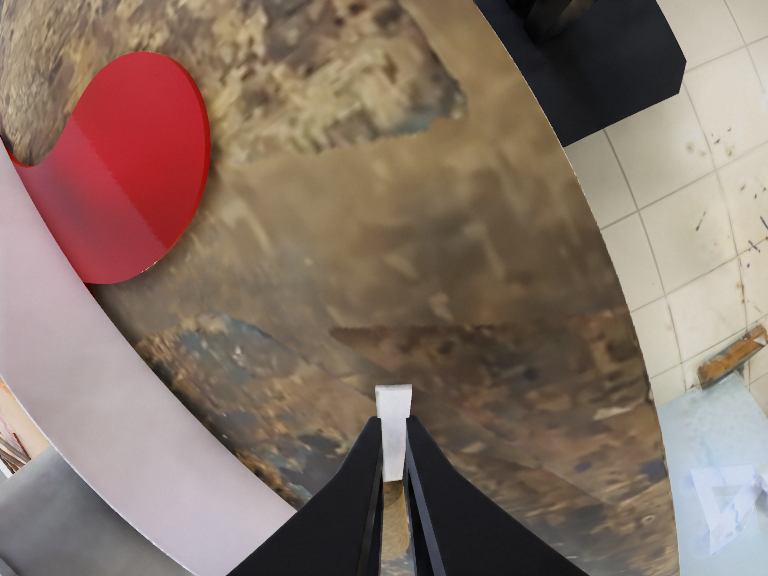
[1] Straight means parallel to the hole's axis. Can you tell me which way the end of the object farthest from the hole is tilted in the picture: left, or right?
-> Right
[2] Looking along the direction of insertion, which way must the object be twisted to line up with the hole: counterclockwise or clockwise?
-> clockwise
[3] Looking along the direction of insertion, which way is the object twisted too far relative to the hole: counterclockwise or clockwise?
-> counterclockwise
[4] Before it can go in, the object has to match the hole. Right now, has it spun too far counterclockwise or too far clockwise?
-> counterclockwise
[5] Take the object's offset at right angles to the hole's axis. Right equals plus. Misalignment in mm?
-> 5 mm
